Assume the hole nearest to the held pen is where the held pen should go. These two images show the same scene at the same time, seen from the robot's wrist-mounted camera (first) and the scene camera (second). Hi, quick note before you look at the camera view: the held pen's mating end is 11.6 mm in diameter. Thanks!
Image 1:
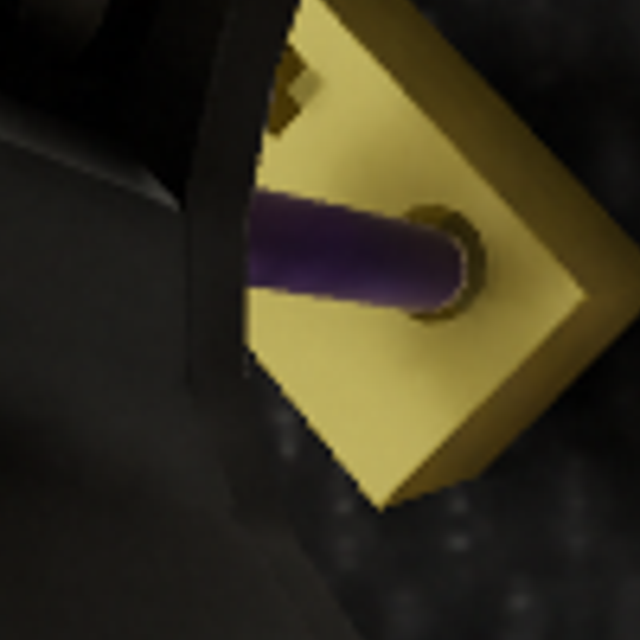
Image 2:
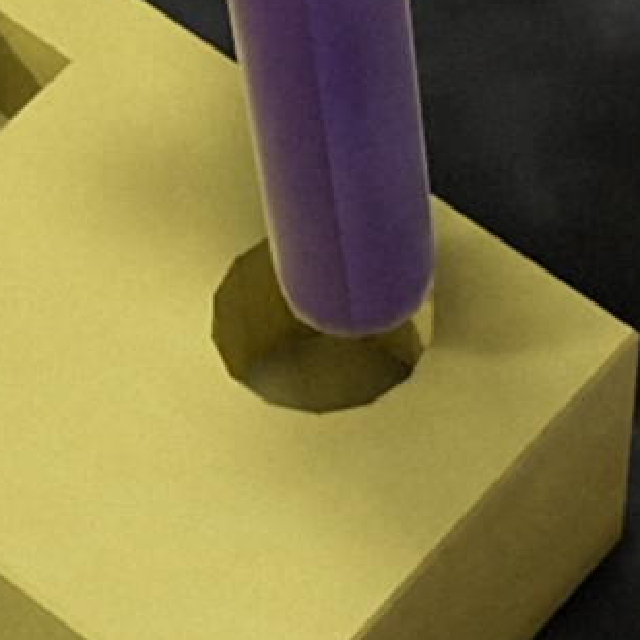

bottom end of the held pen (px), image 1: [437, 271]
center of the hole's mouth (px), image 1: [432, 263]
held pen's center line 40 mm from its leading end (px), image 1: [265, 241]
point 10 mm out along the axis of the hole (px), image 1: [397, 267]
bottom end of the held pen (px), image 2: [359, 292]
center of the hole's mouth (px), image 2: [321, 316]
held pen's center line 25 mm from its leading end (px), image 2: [327, 50]
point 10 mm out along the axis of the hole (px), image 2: [316, 240]
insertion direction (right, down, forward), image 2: [0.03, 0.50, 0.86]
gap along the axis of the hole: 0.4 cm
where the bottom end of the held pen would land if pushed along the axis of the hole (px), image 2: [361, 321]
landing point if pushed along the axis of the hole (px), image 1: [450, 269]
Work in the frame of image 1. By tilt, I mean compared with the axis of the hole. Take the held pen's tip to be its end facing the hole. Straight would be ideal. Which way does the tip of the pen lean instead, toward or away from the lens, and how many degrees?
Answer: Toward the lens, 2°
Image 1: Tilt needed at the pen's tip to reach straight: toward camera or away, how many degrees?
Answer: Away, 2°
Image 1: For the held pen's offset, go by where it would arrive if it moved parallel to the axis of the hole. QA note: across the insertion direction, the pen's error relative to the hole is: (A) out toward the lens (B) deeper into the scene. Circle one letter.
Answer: A
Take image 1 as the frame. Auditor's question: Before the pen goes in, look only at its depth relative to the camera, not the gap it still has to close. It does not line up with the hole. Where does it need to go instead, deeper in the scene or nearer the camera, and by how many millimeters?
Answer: Deeper in the scene, 3 mm
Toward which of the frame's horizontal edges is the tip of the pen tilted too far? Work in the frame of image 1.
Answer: Toward the bottom edge
